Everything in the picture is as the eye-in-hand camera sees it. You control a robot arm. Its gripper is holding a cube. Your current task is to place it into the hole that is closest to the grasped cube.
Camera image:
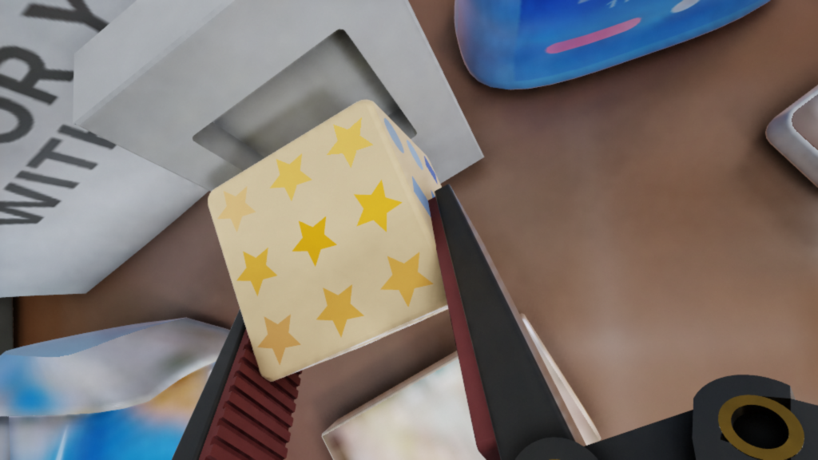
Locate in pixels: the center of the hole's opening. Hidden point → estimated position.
(319, 136)
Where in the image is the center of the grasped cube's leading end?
(330, 171)
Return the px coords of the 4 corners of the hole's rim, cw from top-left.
(189, 138), (341, 26), (418, 134), (304, 207)
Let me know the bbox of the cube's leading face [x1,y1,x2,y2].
[201, 92, 427, 219]
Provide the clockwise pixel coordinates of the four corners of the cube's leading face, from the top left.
(201, 193), (366, 92), (427, 154), (308, 219)
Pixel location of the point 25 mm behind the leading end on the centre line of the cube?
(357, 238)
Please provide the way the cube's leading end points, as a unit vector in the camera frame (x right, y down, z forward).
[-0.39, -0.89, 0.23]
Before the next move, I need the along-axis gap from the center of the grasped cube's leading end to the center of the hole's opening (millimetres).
16
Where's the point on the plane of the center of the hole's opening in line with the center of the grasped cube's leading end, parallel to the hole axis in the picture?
(318, 138)
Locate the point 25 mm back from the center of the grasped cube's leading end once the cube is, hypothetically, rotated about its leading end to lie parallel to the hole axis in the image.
(353, 231)
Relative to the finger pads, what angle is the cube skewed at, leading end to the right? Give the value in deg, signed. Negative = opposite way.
0.7
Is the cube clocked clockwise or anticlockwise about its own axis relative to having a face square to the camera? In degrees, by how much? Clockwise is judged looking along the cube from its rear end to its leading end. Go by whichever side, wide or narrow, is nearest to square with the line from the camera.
21.6° anticlockwise
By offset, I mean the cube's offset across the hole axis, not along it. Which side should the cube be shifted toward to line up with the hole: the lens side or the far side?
the lens side
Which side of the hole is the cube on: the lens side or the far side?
the far side
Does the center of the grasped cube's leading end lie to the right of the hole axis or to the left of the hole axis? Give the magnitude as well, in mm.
1 mm left
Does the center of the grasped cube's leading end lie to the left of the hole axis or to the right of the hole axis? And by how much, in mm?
1 mm left
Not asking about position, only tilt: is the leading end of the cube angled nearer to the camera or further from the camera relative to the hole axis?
nearer
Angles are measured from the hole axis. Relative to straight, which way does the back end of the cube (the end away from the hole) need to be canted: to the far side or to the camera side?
Camera side
